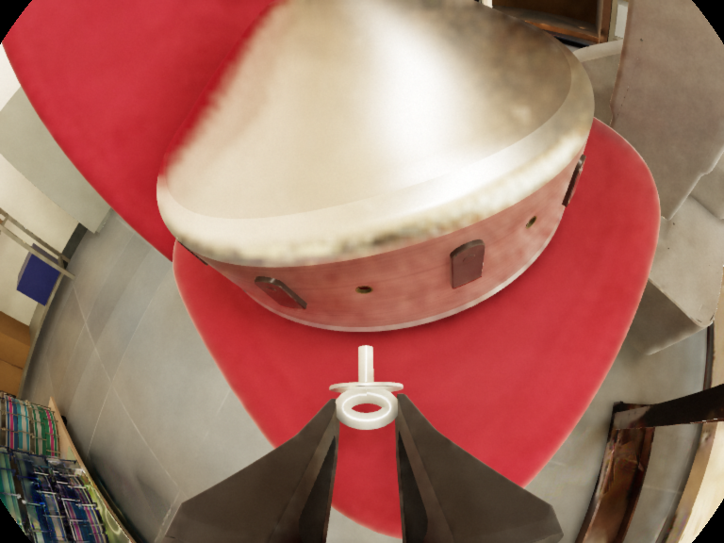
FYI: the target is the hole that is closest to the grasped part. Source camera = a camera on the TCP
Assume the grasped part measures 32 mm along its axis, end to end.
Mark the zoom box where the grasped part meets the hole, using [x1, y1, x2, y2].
[240, 190, 480, 430]
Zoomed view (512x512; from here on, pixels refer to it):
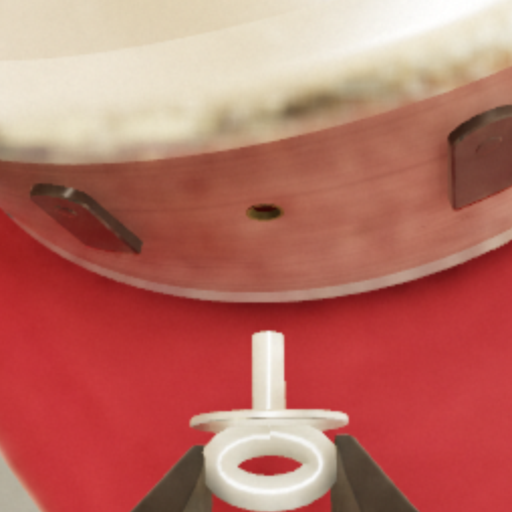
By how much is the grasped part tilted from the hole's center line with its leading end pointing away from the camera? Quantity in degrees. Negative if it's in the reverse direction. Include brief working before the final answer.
If it were straight, the grasped part would be seen about 76° from end-on
It's seen about 76° from end-on
Its rear end leans 76 - 76 = 0°
Answer: 0
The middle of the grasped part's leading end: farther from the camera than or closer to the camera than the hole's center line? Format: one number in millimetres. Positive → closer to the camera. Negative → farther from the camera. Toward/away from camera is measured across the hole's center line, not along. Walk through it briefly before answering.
Leading end at [267, 335], hole at [265, 213]
Gap along the axis ≈ 27.6 mm
Pushed straight in, it lands at [263, 197]
Its miss has a component of 16.0 px closer to the camera
Scale that way ≈ 2.13 px/mm
Offset = 16.0 / 2.13 = 7.5 mm
Answer: 7.5
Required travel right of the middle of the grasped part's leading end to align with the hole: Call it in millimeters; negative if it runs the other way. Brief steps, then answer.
Leading end at [267, 335], hole at [265, 213]
Gap along the axis ≈ 27.6 mm
Pushed straight in, it lands at [263, 197]
Its miss has a component of 0.9 px left
Scale that way ≈ 4.96 px/mm
Offset = 0.9 / 4.96 = 0.2 mm
Answer: 0.2
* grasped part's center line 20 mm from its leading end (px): [269, 446]
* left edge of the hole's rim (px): [249, 214]
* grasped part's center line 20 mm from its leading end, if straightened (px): [270, 446]
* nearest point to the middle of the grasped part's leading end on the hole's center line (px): [268, 344]
